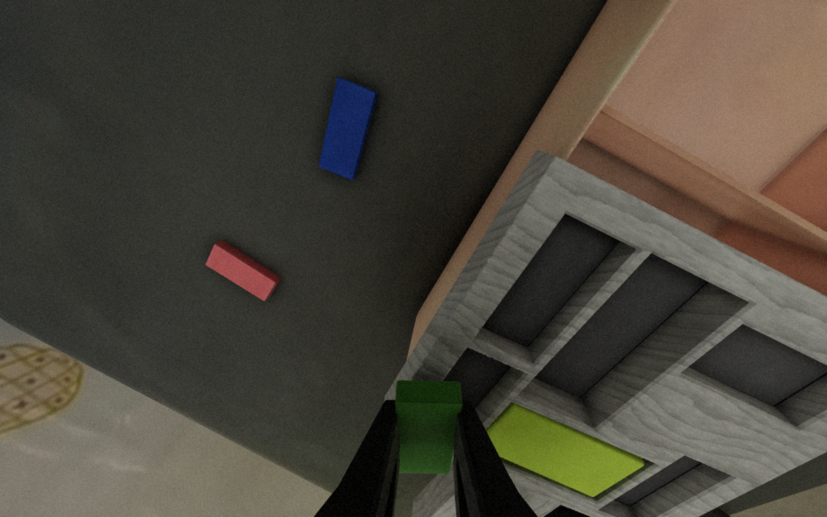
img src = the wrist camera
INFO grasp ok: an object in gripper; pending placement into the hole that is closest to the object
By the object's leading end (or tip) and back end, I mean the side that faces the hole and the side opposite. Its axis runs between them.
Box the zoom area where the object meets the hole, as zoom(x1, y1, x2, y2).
zoom(330, 257, 590, 517)
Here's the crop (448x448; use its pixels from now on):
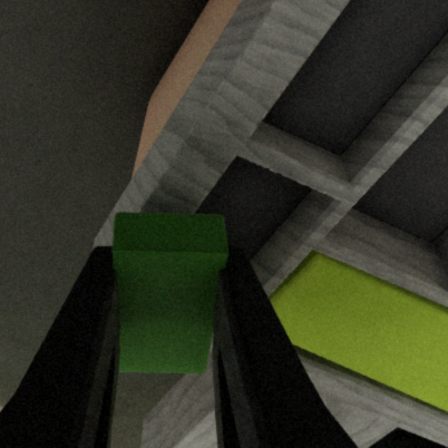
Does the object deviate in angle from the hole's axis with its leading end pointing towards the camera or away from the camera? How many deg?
towards, 7 deg
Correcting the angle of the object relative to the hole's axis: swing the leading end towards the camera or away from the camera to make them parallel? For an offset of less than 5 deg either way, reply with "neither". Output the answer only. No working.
away
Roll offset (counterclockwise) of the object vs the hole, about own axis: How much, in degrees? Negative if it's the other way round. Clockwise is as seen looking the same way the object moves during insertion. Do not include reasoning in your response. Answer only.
23
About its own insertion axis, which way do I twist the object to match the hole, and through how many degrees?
Clockwise, through 23 degrees.
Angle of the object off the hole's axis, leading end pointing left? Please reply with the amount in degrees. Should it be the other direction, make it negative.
5
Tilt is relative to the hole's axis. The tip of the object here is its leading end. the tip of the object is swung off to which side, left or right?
left
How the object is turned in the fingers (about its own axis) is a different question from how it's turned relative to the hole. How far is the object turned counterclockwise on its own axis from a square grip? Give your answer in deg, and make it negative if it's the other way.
-2
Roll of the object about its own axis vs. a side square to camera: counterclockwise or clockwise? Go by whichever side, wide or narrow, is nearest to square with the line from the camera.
clockwise
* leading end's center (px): (163, 279)
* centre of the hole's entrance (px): (228, 251)
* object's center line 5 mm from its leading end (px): (164, 306)
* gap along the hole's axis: 7.8 mm
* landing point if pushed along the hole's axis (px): (166, 246)
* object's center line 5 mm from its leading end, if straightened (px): (162, 304)
